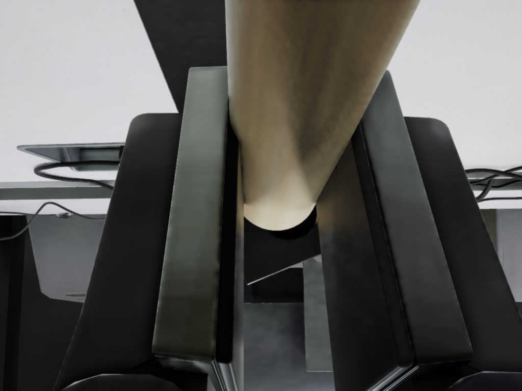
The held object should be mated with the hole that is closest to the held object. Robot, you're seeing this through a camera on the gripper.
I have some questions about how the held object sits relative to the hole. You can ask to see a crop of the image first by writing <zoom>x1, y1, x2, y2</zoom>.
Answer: <zoom>80, 0, 400, 320</zoom>
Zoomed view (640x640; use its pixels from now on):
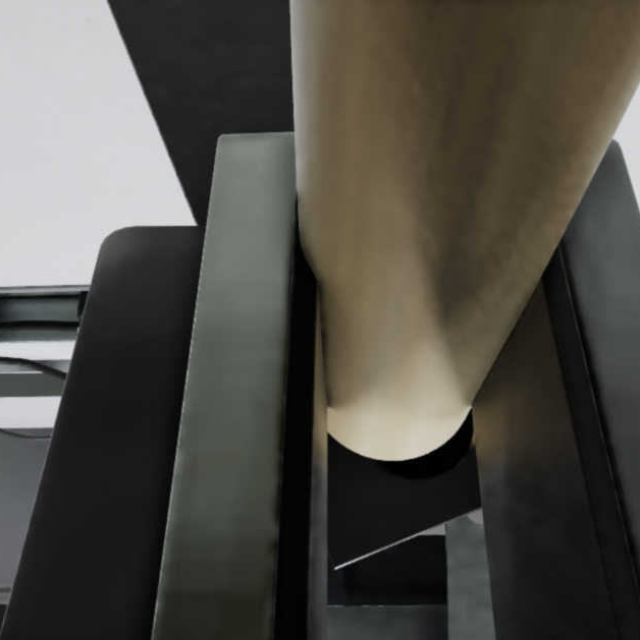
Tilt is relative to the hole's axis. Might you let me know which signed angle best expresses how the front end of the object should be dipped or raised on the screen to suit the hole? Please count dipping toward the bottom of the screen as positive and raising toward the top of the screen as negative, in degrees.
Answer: -9.7°
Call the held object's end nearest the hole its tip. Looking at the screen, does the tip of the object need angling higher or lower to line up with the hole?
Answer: Higher
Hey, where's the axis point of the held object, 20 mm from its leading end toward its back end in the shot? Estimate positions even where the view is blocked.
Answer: (410, 291)
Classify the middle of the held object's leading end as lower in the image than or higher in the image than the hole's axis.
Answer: Higher
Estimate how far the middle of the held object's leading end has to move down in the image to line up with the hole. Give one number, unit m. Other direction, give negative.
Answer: 0.0009
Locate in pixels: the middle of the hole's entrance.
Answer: (414, 410)
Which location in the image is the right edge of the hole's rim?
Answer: (483, 410)
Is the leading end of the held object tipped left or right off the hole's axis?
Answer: Left
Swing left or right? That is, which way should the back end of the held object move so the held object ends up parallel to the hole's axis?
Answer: Left
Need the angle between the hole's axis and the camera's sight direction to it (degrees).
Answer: 4.9
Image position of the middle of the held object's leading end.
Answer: (391, 378)
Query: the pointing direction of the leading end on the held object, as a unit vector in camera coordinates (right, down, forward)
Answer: [-0.03, 0.27, 0.96]
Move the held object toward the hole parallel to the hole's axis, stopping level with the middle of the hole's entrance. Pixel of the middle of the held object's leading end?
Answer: (401, 402)
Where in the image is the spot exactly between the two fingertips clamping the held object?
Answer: (401, 234)
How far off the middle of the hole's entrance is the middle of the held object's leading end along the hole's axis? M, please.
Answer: Hard to tell from nearly end-on: probably 0.0200 to 0.0310 m. A look from the side would settle it.
